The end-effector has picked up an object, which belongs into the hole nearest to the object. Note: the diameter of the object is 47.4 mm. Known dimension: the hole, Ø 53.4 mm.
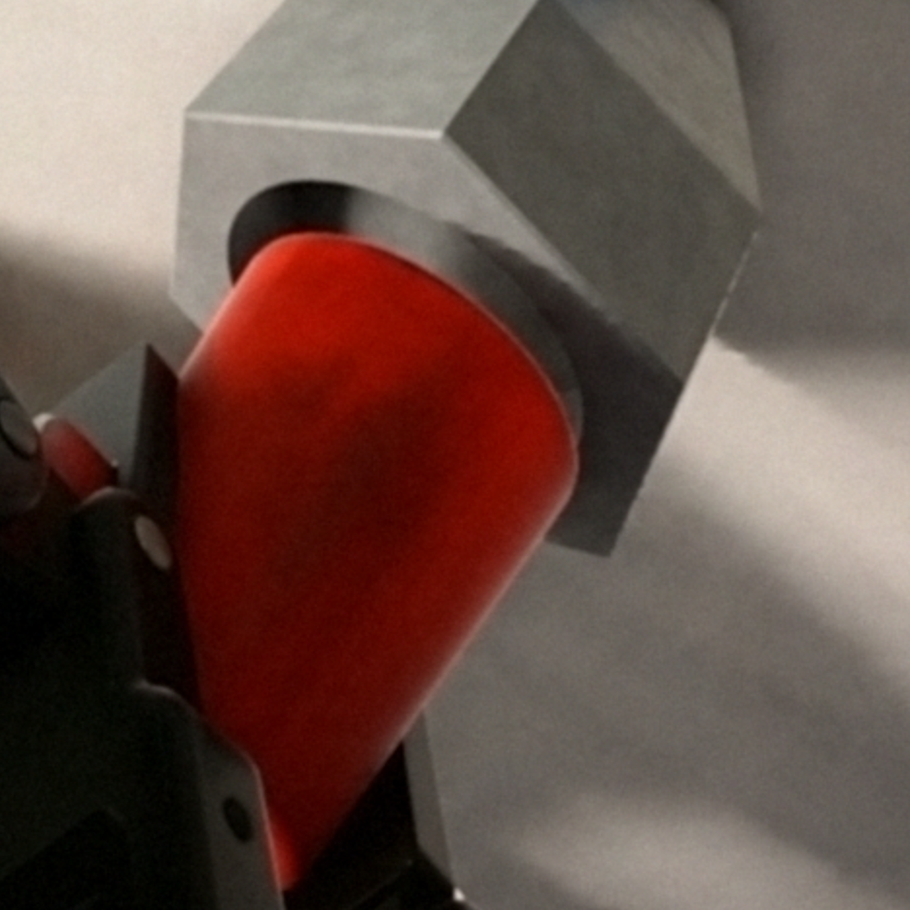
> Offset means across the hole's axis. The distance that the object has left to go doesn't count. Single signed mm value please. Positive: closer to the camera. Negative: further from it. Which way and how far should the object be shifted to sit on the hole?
-8.7
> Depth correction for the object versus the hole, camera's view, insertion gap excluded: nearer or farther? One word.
farther
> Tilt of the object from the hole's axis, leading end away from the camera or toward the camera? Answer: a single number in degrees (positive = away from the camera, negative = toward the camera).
-3.0
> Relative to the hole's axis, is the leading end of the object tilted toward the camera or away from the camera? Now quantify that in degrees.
Toward, 3.0 degrees
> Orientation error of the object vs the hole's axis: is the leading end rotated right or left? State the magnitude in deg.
Right, 1.3 degrees
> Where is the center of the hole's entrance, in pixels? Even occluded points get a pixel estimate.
[394, 338]
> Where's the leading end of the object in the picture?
[408, 372]
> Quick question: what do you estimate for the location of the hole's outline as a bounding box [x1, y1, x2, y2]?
[227, 180, 582, 487]
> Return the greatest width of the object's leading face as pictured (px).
390 px
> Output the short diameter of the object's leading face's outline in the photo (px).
188 px
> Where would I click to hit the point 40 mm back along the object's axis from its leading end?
[222, 650]
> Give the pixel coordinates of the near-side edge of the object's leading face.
[465, 286]
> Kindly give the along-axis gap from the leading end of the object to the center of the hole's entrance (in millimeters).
8.4 mm
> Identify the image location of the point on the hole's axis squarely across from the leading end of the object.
[363, 385]
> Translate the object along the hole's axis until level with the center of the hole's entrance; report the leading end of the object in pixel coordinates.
[439, 324]
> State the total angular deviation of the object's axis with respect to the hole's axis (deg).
3.3 degrees
